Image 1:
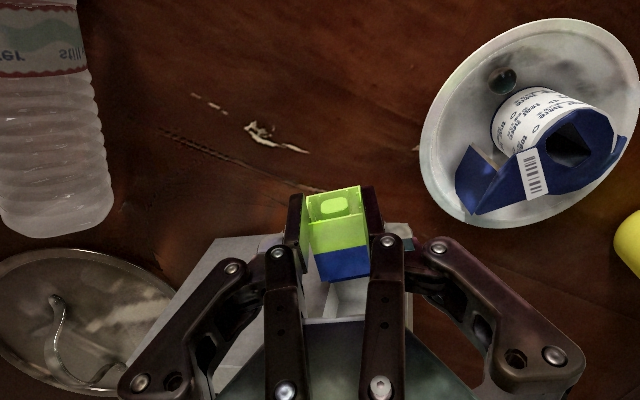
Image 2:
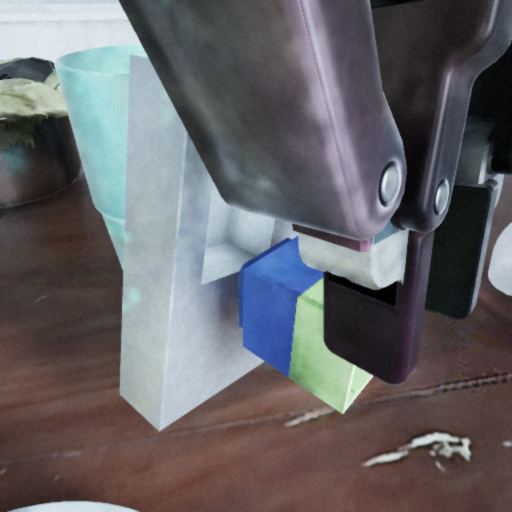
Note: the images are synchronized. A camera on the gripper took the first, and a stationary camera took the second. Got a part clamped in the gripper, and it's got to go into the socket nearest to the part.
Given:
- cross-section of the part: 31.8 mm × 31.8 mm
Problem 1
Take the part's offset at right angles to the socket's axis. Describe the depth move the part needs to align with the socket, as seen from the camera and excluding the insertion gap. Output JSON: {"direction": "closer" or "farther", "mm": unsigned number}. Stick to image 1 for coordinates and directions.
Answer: {"direction": "closer", "mm": 19.2}
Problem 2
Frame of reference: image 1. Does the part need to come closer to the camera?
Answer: Yes.
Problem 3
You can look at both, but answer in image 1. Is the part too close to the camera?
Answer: No.
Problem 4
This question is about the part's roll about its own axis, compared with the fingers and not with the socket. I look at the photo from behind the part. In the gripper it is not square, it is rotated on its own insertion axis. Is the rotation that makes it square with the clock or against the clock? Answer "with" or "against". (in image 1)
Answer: with
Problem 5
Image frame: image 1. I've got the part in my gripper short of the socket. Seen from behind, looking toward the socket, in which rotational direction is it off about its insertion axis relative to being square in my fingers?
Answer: Counter-clockwise
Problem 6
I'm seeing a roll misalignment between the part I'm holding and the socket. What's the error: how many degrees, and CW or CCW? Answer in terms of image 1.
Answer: 12.3° CCW
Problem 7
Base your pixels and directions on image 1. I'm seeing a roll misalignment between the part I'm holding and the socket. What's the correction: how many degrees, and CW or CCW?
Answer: 12.3° CW
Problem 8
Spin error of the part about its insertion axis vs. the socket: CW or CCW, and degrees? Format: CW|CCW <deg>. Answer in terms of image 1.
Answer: CCW 12.3
